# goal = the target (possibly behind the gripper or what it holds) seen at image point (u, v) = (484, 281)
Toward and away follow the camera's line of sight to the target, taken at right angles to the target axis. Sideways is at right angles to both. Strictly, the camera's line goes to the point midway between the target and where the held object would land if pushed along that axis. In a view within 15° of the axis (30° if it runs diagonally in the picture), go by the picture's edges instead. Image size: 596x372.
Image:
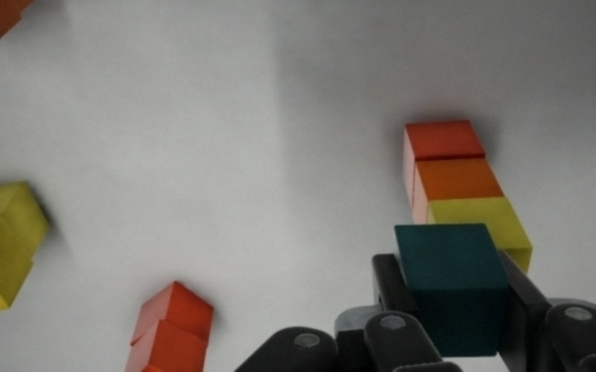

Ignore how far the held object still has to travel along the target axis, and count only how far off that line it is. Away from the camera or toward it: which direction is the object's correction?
Away from the camera.

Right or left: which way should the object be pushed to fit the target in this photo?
It should be pushed to the right.

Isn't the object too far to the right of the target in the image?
No

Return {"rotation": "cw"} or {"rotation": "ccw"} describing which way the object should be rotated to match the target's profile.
{"rotation": "ccw"}

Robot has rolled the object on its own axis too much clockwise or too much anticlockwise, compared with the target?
clockwise
